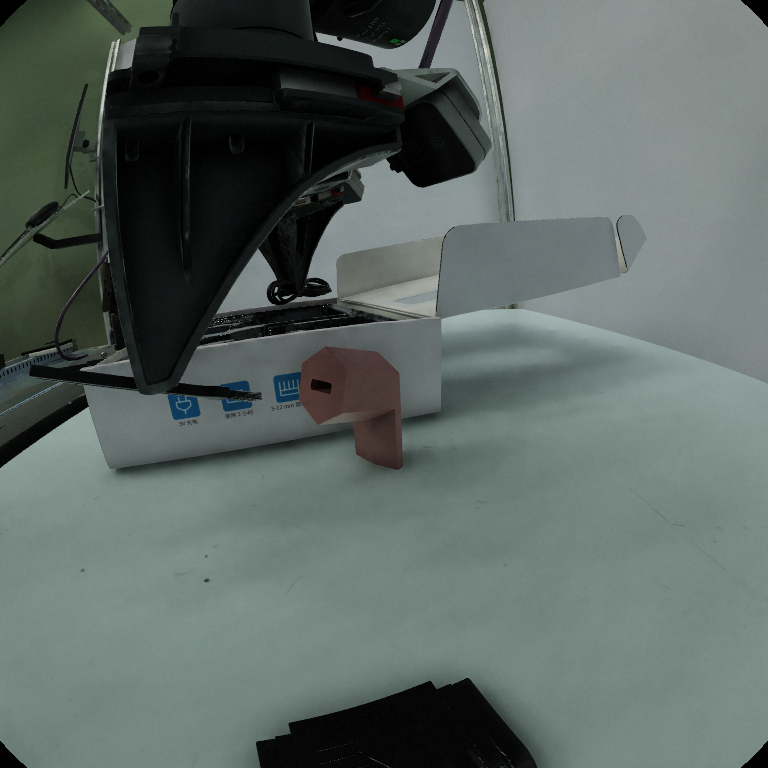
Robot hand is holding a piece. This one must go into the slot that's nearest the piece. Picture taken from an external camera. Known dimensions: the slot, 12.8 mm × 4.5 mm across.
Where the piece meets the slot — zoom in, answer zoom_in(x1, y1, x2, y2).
zoom_in(100, 280, 360, 540)
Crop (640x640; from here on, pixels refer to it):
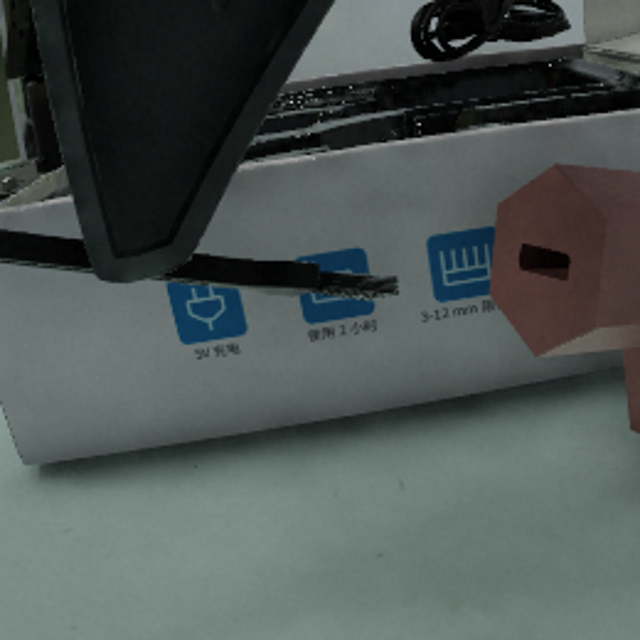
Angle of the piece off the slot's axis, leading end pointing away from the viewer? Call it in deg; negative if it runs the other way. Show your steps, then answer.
If it were straight, the piece would be seen about 59° from end-on
It's seen about 69° from end-on
Its tail end leans 69 - 59 = 10° away from the viewer, so its leading end points toward the viewer
Answer: -10
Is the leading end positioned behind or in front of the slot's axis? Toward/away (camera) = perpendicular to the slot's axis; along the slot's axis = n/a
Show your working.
Leading end at (389, 289), slot at (543, 261)
Gap along the axis ≈ 27.9 mm
Pushed straight in, it lands at (535, 285)
Its miss has a component of 8.5 px away from the viewer
Scale that way ≈ 3.95 px/mm
Offset = 8.5 / 3.95 = 2.2 mm
Answer: Behind
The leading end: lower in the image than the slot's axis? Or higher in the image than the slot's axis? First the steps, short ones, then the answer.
Leading end at (389, 289), slot at (543, 261)
Gap along the axis ≈ 27.9 mm
Pushed straight in, it lands at (535, 285)
Its miss has a component of 23.7 px toward the bottom of the picture
Scale that way ≈ 6.13 px/mm
Offset = 23.7 / 6.13 = 3.9 mm
Answer: Lower
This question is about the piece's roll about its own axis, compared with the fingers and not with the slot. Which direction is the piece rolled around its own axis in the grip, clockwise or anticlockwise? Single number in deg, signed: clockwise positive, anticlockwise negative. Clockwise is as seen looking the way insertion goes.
-15
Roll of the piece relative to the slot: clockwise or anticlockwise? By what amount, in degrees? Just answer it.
Anticlockwise, 15°
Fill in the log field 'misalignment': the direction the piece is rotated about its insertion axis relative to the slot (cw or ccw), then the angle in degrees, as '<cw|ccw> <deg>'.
ccw 15
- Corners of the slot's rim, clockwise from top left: (520, 242), (571, 254), (568, 282), (518, 268)
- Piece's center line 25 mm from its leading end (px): (221, 272)
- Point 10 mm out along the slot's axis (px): (494, 261)
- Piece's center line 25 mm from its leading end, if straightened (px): (228, 293)
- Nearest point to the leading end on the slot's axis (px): (396, 262)
